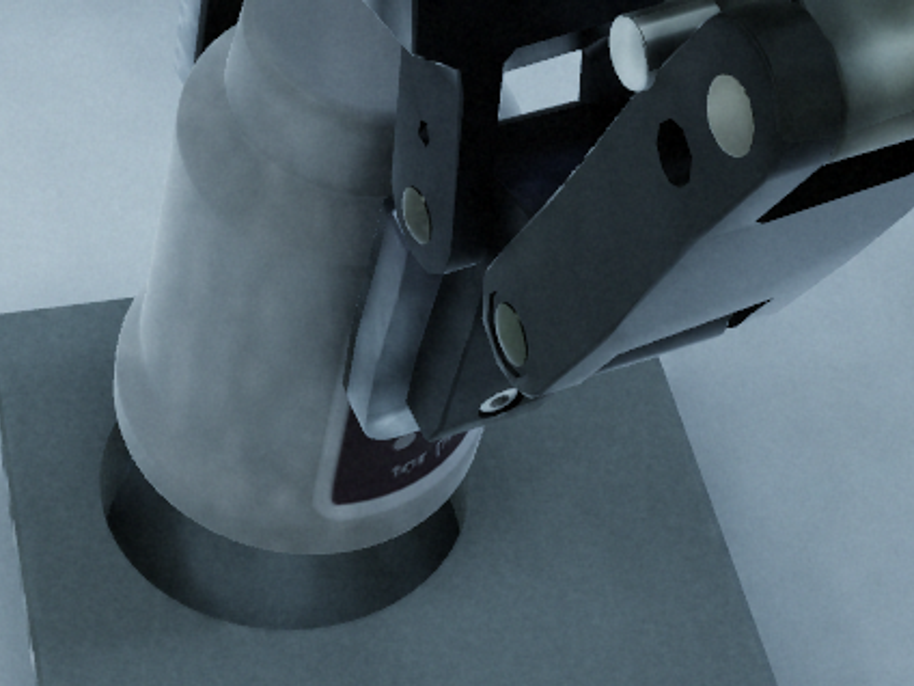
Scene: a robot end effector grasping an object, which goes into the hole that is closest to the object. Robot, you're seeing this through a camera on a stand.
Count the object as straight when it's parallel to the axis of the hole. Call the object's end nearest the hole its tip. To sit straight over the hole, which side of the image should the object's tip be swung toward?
Right
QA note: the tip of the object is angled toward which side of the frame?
Left
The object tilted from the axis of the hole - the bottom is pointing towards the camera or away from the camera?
Away
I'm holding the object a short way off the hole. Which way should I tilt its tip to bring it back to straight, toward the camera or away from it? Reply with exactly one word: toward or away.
toward
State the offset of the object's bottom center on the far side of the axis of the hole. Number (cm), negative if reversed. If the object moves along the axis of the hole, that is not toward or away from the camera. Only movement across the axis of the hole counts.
0.21
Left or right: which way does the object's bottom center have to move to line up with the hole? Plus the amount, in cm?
Left, 0.13 cm
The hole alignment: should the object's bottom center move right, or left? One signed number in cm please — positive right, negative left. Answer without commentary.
-0.13
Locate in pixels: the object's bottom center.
(298, 400)
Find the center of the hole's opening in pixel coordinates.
(285, 477)
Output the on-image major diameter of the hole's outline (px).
369 px
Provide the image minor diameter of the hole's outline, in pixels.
289 px
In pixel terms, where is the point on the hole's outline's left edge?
(99, 471)
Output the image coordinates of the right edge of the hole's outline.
(469, 483)
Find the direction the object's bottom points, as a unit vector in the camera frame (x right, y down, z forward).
[-0.12, 0.51, 0.85]
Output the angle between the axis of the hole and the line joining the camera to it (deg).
37°
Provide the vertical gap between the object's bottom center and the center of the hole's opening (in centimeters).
1.30 cm
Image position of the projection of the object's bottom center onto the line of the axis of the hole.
(287, 413)
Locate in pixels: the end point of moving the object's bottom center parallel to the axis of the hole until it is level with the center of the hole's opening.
(295, 464)
